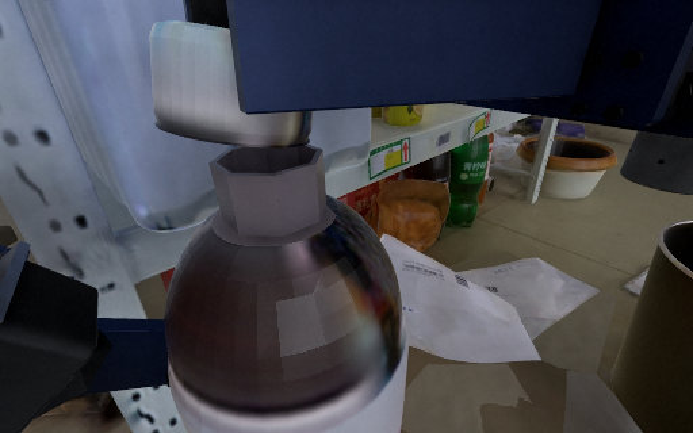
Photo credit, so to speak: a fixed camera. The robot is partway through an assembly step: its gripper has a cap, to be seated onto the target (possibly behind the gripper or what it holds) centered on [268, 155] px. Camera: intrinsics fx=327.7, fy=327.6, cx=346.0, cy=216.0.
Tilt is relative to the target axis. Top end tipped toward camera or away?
away
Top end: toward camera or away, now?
away
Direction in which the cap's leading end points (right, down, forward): [-0.16, 0.91, 0.37]
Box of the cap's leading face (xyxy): [154, 116, 309, 148]
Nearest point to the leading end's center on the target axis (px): x=264, y=126
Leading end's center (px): x=237, y=130
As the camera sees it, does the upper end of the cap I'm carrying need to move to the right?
No
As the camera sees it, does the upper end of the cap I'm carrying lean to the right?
Yes
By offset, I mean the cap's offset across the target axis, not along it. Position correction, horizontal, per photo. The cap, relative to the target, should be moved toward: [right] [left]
Right
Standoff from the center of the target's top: 6.8 mm
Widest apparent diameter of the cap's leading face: 157 px
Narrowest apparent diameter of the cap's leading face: 26 px
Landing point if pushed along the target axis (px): x=243, y=160
